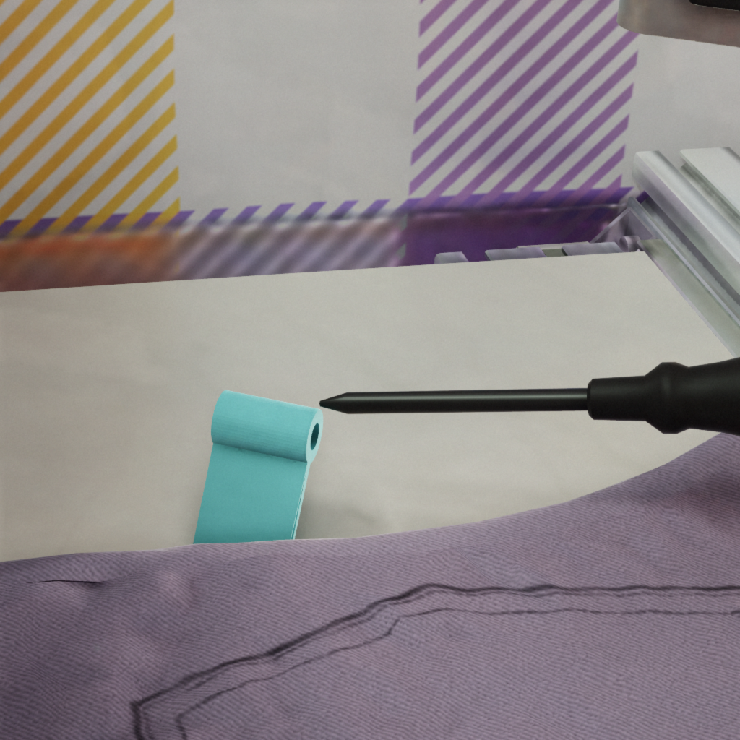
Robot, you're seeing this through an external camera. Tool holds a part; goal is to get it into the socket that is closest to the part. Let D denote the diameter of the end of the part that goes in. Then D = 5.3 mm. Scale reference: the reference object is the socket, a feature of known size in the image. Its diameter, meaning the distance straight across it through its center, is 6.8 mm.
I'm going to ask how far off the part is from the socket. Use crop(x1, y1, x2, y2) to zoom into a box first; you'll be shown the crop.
crop(260, 350, 400, 490)
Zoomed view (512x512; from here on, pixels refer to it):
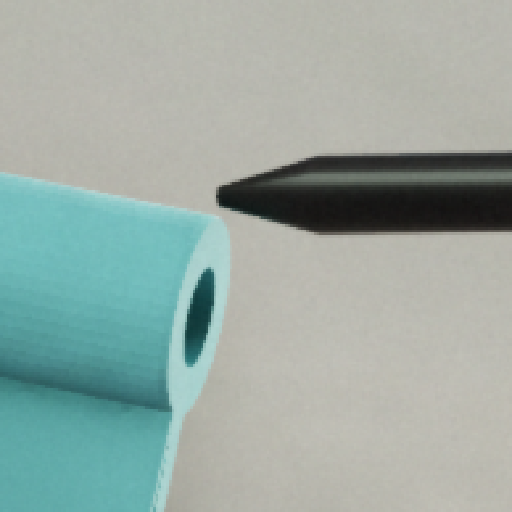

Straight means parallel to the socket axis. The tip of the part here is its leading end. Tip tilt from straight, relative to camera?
4° away from the camera.

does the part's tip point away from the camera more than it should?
yes

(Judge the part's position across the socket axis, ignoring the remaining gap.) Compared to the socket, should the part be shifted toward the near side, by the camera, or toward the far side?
Toward the far side, 2.5 mm.

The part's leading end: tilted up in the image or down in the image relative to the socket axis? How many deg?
12° down
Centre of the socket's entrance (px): (199,317)
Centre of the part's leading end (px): (219,196)
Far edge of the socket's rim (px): (211,319)
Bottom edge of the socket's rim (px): (189,367)
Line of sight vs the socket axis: 76°
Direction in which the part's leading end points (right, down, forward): [-0.96, 0.02, 0.27]
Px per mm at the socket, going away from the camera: 3.6
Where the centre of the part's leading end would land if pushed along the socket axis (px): (215,195)
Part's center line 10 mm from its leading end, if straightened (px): (363,225)
